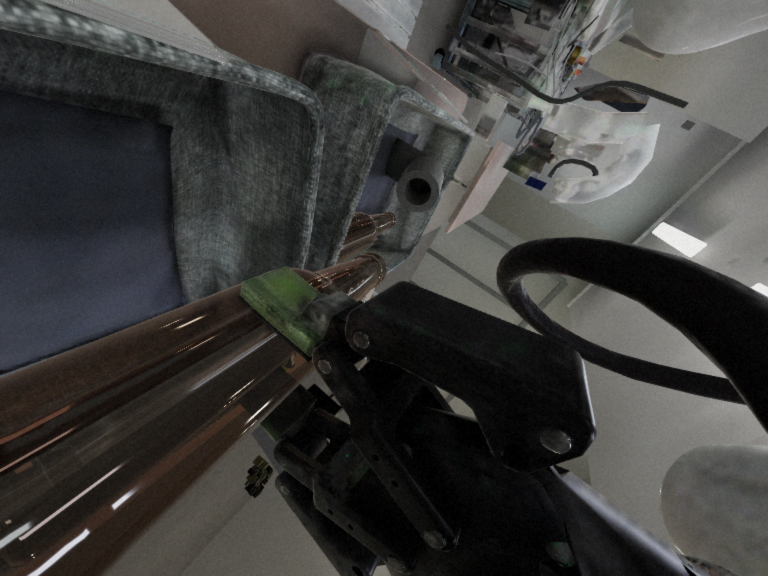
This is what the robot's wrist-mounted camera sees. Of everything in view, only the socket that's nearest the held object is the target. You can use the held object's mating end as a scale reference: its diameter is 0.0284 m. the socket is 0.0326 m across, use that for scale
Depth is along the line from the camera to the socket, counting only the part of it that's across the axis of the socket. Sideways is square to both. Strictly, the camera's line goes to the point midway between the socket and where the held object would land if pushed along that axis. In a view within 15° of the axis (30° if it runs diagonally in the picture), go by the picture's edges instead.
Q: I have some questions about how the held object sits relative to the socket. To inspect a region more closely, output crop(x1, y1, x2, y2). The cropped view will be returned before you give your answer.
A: crop(280, 100, 500, 320)
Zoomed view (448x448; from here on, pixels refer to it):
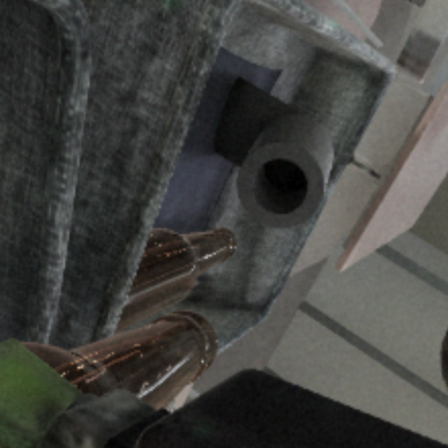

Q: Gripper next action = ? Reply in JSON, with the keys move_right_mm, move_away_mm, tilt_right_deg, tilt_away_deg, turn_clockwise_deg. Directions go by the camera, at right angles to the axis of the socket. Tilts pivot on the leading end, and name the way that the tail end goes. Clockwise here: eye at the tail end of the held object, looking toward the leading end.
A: {"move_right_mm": 8.6, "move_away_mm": -6.1, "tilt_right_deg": 15, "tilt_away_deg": 12, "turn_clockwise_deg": 0}

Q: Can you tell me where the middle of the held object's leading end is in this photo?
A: [189, 340]

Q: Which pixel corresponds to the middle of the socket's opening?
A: [279, 187]

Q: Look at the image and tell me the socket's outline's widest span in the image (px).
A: 56 px

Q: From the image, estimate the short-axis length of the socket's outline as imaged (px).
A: 54 px

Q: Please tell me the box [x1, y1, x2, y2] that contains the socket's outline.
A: [252, 159, 307, 214]

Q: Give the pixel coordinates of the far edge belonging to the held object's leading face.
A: [176, 365]

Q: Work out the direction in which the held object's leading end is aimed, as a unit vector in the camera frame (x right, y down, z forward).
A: [0.40, -0.35, 0.85]

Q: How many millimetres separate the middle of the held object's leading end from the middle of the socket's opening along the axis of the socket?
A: Hard to tell from this far: about 125 to 161 mm. A closer look would settle it.

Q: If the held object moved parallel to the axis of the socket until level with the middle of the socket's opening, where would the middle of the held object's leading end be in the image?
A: [262, 190]

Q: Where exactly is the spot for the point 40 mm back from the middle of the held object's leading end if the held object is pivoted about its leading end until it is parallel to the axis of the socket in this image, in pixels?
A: [156, 408]
